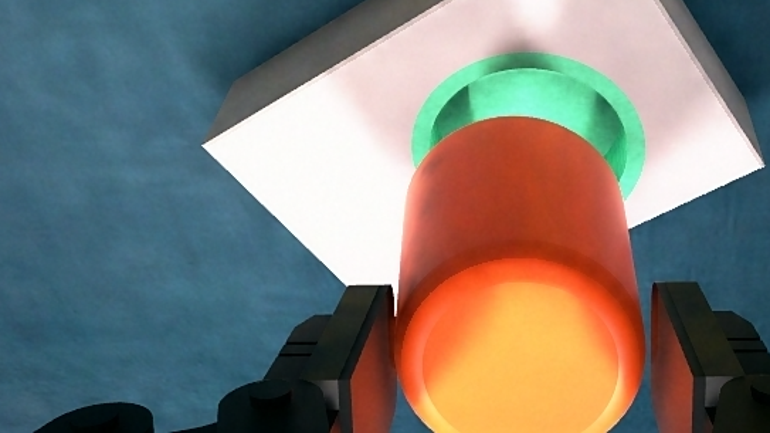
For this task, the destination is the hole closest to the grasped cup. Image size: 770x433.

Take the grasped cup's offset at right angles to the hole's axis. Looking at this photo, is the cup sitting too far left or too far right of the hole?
It's sitting too far left.
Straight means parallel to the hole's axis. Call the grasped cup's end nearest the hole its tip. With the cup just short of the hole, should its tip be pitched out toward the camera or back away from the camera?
Out toward the camera
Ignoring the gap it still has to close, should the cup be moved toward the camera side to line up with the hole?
No
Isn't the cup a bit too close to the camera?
Yes
